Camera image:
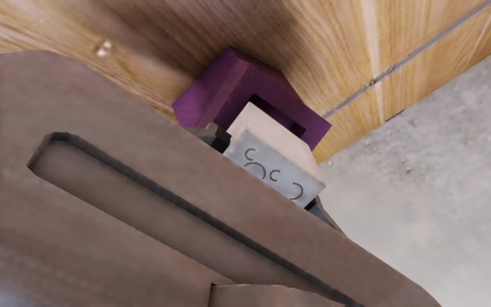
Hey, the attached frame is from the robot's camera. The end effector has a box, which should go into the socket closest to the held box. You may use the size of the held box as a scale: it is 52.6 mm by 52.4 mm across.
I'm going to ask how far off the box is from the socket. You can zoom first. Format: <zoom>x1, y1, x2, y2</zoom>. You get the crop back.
<zoom>130, 20, 370, 260</zoom>
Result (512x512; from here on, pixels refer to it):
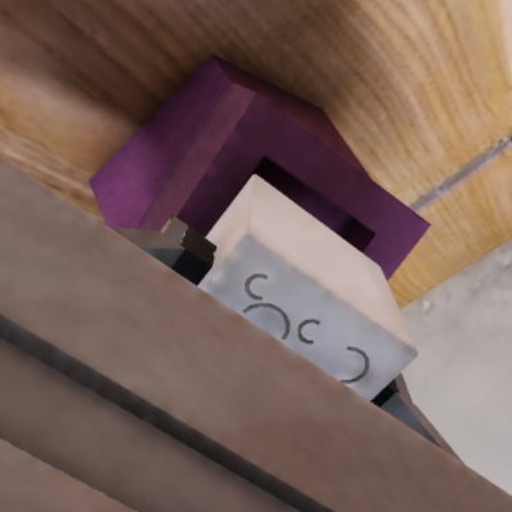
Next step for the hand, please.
Tilt the box's tail end 17° right, pivoting on its leading end. Shift the box 8.3 mm right. Then guide it straight in.
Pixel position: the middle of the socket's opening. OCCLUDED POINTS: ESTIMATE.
(278, 259)
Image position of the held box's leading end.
(270, 279)
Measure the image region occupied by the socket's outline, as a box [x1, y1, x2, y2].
[174, 154, 376, 347]
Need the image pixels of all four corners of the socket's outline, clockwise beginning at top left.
(263, 154), (376, 233), (291, 347), (174, 287)
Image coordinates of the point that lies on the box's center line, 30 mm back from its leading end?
(270, 323)
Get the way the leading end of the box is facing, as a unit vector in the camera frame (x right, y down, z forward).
[0.04, -0.43, 0.90]
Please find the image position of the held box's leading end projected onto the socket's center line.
(293, 278)
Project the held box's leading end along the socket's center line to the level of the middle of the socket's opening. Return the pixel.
(256, 260)
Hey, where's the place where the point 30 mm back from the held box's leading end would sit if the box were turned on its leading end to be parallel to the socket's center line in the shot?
(300, 322)
